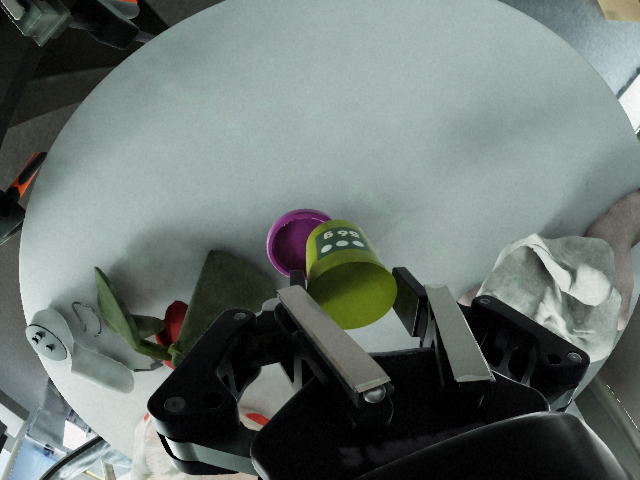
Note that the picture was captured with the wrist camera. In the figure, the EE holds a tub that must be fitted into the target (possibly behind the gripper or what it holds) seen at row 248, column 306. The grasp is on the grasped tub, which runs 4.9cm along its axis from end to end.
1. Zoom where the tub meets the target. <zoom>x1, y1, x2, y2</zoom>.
<zoom>190, 110, 430, 350</zoom>
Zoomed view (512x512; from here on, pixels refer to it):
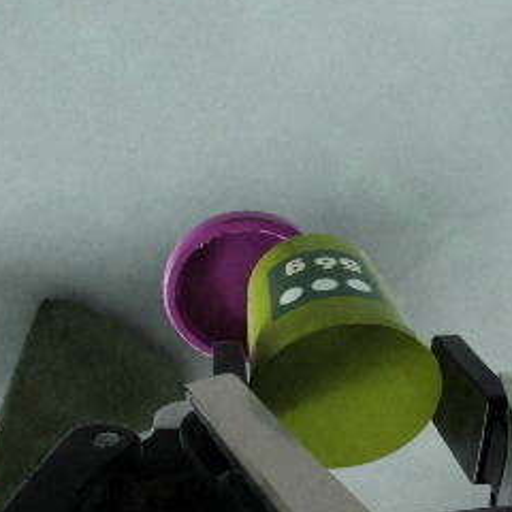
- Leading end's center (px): [311, 286]
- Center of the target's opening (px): [247, 296]
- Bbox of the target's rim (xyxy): [176, 230, 318, 354]
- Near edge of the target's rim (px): [236, 231]
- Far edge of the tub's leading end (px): [317, 336]
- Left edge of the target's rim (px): [177, 306]
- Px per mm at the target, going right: 3.4
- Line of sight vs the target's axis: 30 deg
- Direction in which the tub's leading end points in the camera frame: [-0.09, -0.54, 0.83]
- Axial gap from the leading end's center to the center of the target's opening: 3.7 mm
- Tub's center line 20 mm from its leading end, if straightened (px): [320, 323]
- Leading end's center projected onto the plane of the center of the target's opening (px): [310, 280]
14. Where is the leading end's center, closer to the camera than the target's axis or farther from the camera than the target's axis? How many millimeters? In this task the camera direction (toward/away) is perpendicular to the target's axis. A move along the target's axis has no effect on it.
2.0 mm closer
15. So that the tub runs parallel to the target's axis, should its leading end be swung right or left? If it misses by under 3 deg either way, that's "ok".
ok
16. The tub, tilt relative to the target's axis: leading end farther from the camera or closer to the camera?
Closer
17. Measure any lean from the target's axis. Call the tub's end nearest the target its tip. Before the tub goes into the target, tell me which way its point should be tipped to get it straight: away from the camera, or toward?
Away
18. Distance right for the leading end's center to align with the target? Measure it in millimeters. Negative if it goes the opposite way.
-19.0
